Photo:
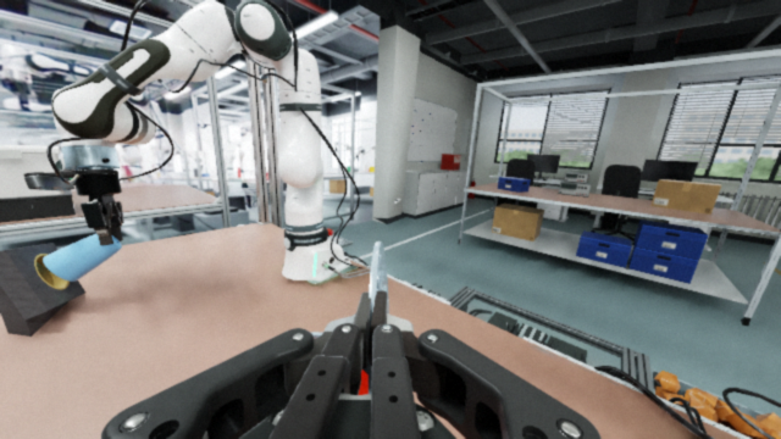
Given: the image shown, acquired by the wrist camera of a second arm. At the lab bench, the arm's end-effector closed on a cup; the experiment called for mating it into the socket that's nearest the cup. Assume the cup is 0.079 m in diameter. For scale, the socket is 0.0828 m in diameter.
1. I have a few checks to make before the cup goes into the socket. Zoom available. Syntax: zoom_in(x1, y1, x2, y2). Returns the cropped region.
zoom_in(10, 200, 140, 330)
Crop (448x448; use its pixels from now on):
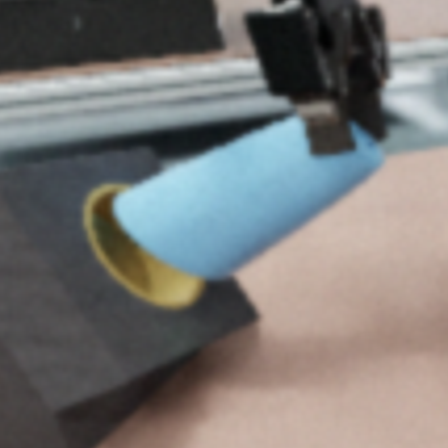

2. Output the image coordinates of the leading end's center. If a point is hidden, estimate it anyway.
(176, 236)

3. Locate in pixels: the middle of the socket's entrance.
(148, 245)

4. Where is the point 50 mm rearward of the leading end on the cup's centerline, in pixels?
(260, 188)

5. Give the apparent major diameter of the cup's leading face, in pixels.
141 px

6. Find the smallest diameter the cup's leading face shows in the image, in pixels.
57 px

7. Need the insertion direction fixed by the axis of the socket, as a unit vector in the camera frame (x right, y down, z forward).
[-0.81, 0.40, -0.43]

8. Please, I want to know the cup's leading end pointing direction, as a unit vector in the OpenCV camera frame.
[-0.71, 0.59, -0.38]

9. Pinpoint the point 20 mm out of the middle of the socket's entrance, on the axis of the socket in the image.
(187, 231)

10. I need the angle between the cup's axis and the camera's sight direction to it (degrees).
68 deg

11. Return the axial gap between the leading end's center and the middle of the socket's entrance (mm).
11.5 mm

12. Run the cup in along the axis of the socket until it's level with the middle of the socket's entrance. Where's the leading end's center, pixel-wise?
(154, 244)

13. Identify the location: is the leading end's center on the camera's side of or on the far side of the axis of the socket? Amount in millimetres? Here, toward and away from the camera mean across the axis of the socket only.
Can't tell exactly from this view: somewhere between 4.0 mm to the far side and 22.0 mm to the far side. I'd look again from closer, or from another side.

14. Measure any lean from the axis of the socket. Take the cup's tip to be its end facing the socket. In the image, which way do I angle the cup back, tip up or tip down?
Tip up

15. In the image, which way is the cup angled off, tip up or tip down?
Tip down

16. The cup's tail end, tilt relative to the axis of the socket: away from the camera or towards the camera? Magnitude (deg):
Away, 1 deg
